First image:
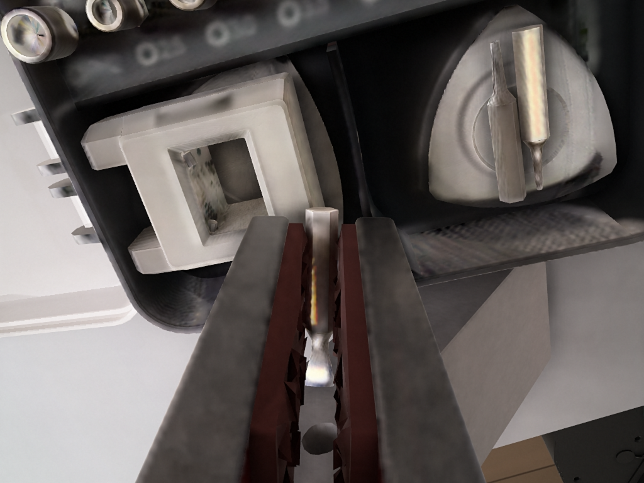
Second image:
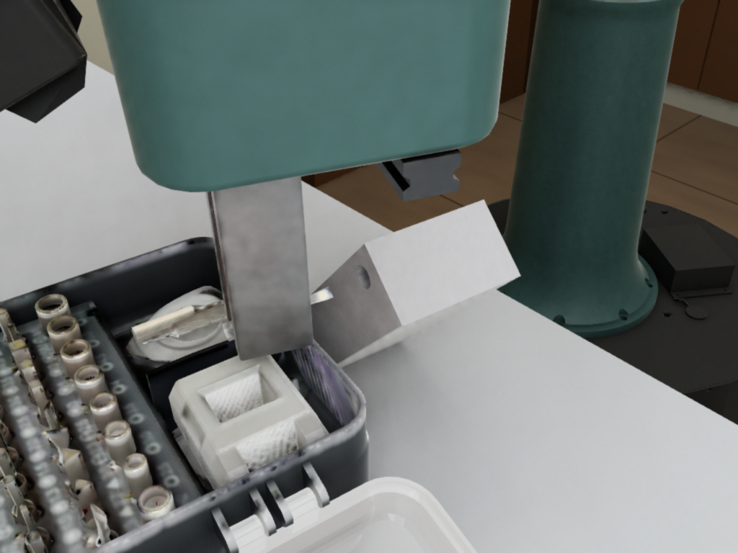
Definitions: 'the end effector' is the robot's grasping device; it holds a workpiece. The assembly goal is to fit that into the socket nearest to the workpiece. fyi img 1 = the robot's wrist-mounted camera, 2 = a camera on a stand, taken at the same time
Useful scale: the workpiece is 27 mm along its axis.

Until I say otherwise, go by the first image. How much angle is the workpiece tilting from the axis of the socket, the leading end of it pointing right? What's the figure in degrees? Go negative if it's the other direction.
-17
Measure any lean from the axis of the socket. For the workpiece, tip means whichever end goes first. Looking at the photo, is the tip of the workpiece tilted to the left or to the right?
To the left.
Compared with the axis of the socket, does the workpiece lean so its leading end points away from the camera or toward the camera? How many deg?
toward, 9°
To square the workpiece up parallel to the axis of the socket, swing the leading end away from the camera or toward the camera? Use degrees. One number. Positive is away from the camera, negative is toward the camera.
9
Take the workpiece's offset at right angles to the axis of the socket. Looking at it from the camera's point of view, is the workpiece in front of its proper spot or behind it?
behind
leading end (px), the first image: [319, 385]
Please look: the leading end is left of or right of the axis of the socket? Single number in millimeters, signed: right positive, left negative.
2.2
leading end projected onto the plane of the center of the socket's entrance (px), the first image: [332, 425]
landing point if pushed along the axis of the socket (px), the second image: [360, 280]
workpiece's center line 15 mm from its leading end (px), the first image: [320, 292]
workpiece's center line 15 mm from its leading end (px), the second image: [273, 314]
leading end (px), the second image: [330, 292]
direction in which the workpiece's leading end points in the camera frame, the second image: [0.93, -0.36, 0.11]
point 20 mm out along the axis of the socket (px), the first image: [287, 335]
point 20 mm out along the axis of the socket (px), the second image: [291, 304]
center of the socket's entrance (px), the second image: [363, 277]
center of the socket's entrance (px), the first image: [321, 438]
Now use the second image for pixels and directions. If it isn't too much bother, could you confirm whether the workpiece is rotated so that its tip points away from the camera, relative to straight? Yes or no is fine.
No
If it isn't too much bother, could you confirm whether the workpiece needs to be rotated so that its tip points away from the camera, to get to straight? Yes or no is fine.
Yes
